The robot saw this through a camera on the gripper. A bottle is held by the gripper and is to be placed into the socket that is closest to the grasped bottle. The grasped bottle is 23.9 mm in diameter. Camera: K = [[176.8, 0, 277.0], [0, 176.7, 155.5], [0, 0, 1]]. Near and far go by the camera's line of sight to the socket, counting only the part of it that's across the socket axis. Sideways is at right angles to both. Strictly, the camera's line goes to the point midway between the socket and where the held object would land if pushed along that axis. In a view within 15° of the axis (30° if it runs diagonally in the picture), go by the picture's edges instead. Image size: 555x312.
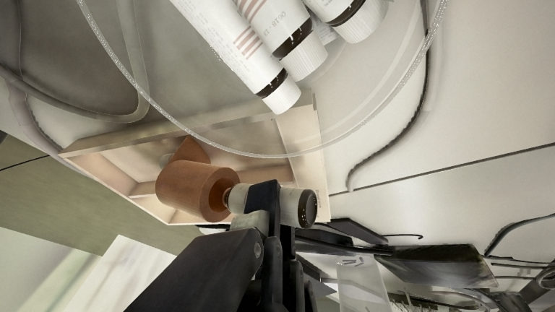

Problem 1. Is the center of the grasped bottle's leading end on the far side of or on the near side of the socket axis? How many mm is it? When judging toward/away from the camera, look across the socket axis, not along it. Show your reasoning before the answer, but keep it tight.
Leading end at [230, 197], socket at [222, 194]
Gap along the axis ≈ 7.6 mm
Pushed straight in, it lands at [223, 195]
Its miss has a component of 0.8 px to the far side
Scale that way ≈ 0.83 px/mm
Offset = 0.8 / 0.83 = 1.0 mm
Final answer: 1.0 mm to the far side
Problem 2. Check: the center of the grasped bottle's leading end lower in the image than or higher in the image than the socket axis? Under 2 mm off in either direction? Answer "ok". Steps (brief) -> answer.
Leading end at [230, 197], socket at [222, 194]
Gap along the axis ≈ 7.6 mm
Pushed straight in, it lands at [223, 195]
Its miss has a component of 0.8 px toward the bottom of the picture
Scale that way ≈ 1.25 px/mm
Offset = 0.8 / 1.25 = 0.6 mm
Final answer: ok
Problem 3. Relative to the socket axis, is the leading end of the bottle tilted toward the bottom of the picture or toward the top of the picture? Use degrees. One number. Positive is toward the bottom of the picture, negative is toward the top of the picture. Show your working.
Leading end at [230, 197]
50 mm back along its center line: [283, 205]
If it were straight, that would be at [285, 212]
The difference has a component of 6.6 px toward the top of the picture
At about 1.54 px/mm, that's 6.6 / 1.54 = 4.3 mm
Its tail end leans asin(4.3 / 50) = 5° that way, so its leading end points toward the bottom of the picture
Final answer: 5
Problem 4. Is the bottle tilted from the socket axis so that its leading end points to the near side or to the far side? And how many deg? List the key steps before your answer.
Leading end at [230, 197]
50 mm back along its center line: [283, 205]
If it were straight, that would be at [285, 212]
The difference has a component of 3.1 px to the near side
At about 0.58 px/mm, that's 3.1 / 0.58 = 5.3 mm
Its tail end leans asin(5.3 / 50) = 6° that way, so its leading end points to the far side
Final answer: 6° to the far side
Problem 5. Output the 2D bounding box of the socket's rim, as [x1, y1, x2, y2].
[208, 177, 234, 212]
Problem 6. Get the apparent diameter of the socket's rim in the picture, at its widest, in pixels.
37
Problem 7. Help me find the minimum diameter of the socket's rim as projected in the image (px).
24
